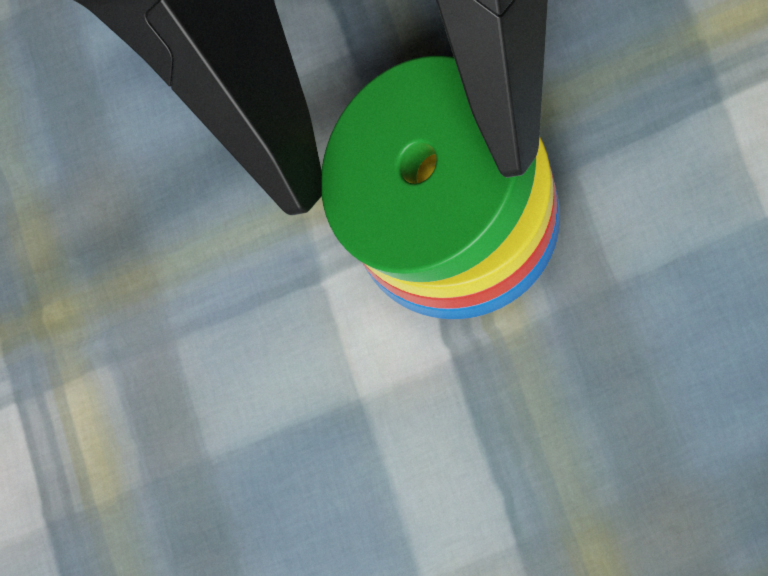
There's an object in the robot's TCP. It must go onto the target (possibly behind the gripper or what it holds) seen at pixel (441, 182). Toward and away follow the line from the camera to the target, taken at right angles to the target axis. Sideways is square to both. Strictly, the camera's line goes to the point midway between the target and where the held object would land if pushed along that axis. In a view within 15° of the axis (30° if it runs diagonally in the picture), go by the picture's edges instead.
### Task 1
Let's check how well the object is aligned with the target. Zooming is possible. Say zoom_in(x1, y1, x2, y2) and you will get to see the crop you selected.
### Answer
zoom_in(240, 40, 610, 410)
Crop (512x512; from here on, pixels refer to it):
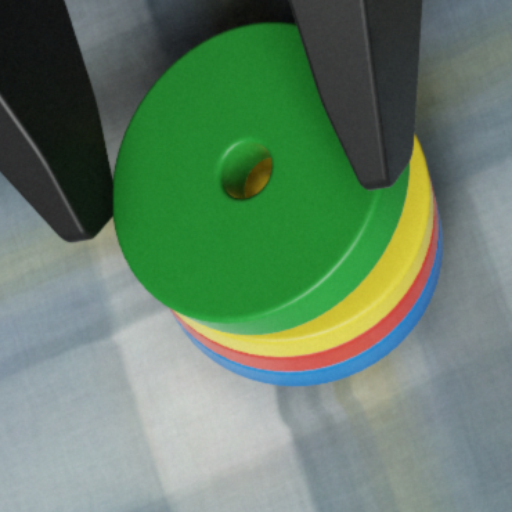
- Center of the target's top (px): (278, 197)
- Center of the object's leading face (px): (271, 186)
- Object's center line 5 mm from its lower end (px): (254, 175)
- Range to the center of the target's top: 41.8 cm
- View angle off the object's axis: 34°
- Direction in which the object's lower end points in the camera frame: [0.50, 0.25, 0.83]
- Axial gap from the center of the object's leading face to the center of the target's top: 12.2 mm
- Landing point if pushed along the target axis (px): (283, 214)

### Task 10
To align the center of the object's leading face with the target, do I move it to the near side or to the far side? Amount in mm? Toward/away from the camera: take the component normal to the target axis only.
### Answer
Far side, 2.6 mm

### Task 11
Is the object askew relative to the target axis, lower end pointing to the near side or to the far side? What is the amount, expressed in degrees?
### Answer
Near side, 8°

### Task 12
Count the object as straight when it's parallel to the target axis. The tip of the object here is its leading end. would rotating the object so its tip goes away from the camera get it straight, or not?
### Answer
yes

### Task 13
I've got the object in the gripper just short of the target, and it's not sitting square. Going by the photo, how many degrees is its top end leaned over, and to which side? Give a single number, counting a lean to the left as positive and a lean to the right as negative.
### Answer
20°

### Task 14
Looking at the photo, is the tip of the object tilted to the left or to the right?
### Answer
To the right.
